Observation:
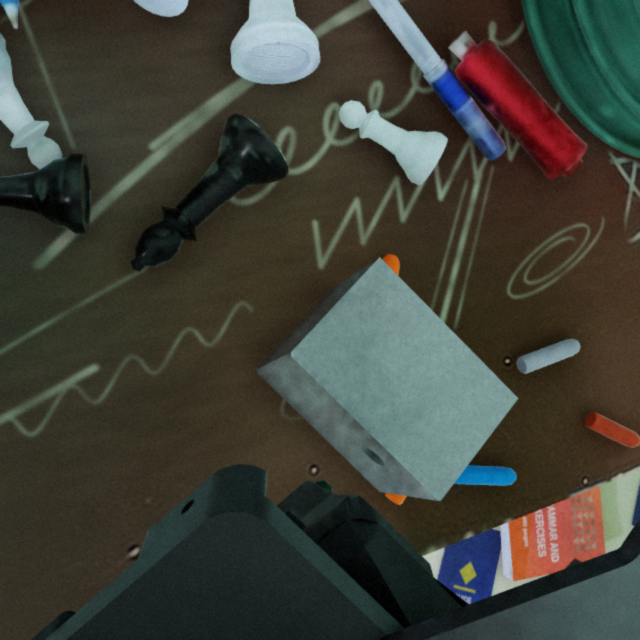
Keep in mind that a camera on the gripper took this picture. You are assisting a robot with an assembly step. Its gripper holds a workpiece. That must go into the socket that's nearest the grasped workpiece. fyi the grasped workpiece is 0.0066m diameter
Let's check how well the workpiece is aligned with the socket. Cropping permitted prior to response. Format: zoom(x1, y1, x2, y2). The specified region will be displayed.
zoom(300, 390, 420, 510)
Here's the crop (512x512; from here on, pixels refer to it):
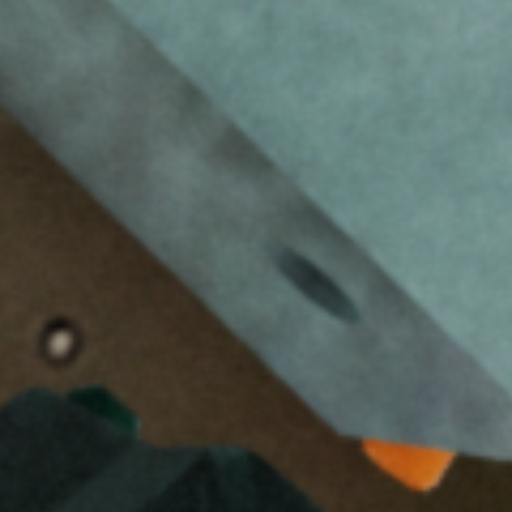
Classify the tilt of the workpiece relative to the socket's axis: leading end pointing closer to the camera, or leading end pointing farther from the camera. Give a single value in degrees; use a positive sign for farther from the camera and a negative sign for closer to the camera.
-5
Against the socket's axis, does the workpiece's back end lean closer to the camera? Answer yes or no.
no
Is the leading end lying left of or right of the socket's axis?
left
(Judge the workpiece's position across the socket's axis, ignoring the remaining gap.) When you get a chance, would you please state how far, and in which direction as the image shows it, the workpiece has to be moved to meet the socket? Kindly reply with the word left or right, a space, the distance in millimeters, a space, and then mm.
right 5 mm
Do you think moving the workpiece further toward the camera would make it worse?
Yes
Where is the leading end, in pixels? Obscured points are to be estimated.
(119, 402)
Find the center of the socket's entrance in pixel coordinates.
(312, 282)
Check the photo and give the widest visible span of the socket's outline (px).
126
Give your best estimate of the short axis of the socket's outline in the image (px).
30
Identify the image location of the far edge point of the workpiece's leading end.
(117, 405)
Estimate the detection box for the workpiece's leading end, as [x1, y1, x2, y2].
[86, 372, 151, 432]
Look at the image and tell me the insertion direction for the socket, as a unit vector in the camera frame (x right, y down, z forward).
[0.64, -0.69, 0.33]
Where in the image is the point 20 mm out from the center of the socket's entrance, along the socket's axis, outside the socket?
(126, 509)
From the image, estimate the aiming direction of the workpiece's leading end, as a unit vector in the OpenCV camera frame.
[0.67, -0.71, 0.23]
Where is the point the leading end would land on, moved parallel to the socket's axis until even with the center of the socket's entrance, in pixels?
(267, 224)
